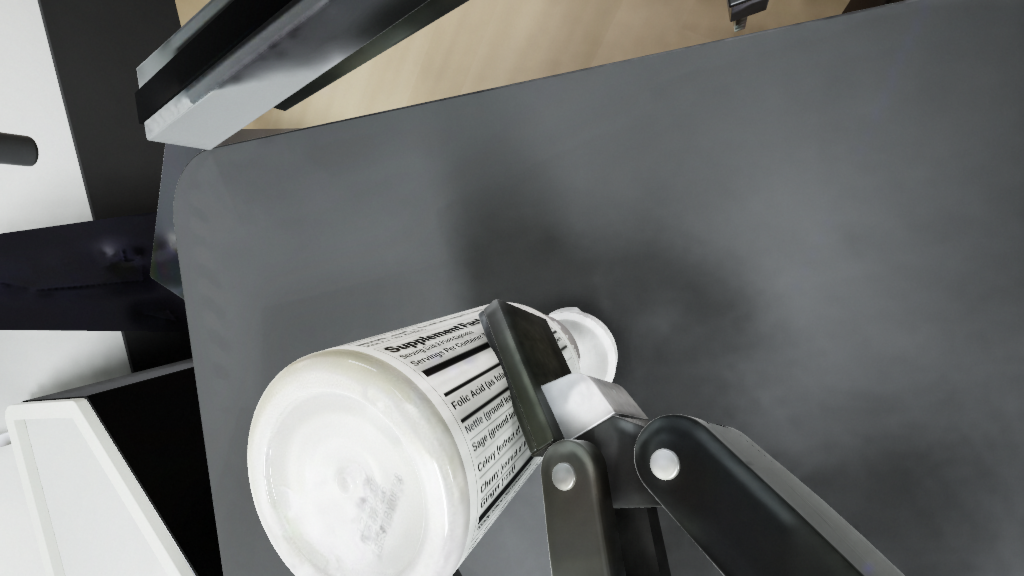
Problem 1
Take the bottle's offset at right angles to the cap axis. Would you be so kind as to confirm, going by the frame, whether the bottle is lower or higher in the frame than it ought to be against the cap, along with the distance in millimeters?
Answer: Higher, 6.7 mm

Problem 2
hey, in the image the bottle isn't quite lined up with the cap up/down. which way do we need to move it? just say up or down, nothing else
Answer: down

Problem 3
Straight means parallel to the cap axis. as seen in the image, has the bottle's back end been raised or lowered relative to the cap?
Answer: it's been raised.

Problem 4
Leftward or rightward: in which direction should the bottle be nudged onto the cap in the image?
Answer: Rightward

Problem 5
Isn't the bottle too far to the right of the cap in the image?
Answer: No
